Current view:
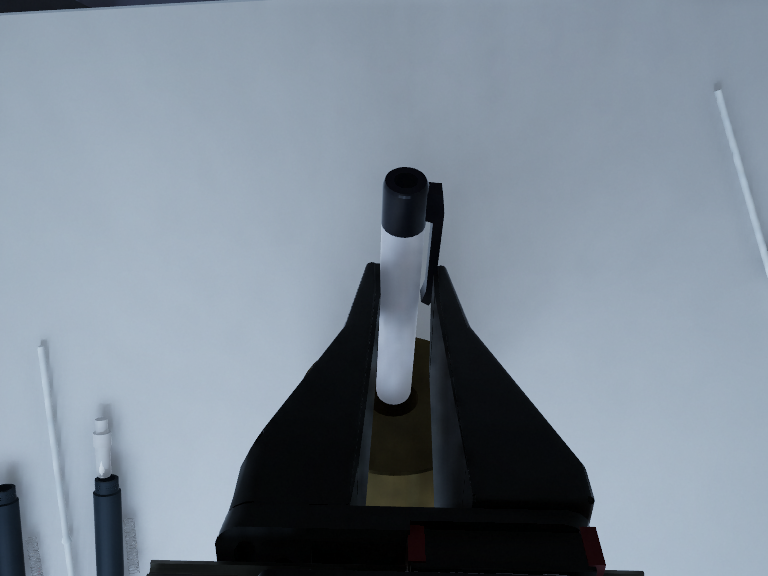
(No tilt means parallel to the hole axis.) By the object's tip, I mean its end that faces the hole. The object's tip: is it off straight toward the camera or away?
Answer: Away, by 9°.
